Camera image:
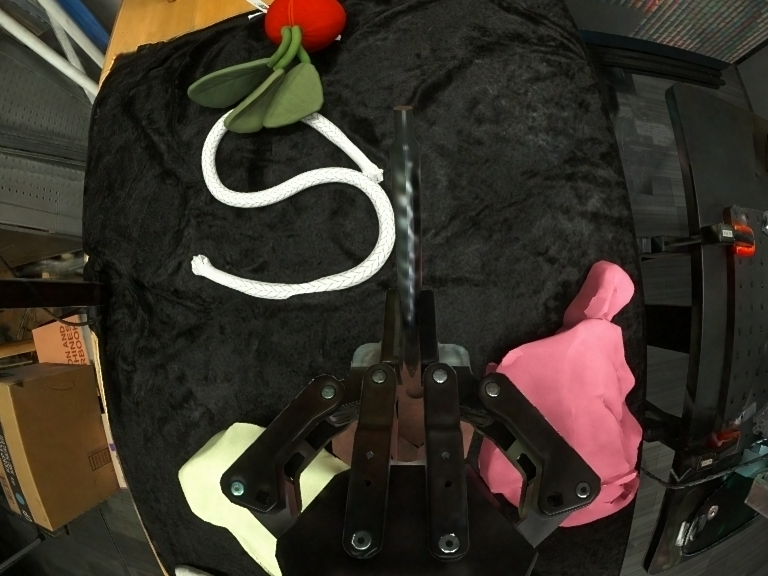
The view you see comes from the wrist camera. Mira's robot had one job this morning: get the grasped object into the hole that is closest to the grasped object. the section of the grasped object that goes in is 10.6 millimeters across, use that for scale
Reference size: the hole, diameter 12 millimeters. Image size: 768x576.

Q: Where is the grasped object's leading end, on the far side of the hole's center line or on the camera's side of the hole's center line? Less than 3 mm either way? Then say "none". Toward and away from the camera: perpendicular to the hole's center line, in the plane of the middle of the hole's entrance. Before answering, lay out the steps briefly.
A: Leading end at (412, 376), hole at (415, 392)
Gap along the axis ≈ 14.5 mm
Pushed straight in, it lands at (410, 396)
Its miss has a component of 4.3 px towards the camera
Scale that way ≈ 1.05 px/mm
Offset = 4.3 / 1.05 = 4.1 mm
Answer: camera's side
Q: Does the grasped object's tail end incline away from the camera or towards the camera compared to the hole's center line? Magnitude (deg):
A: 21° towards
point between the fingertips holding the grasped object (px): (410, 302)
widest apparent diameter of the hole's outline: 20 px
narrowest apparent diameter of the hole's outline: 13 px
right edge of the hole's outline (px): (425, 393)
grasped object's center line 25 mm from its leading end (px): (411, 349)
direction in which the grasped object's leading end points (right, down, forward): [0.07, 0.73, 0.68]
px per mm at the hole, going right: 1.7
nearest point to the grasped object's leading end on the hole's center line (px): (418, 372)
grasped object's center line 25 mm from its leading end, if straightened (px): (416, 338)
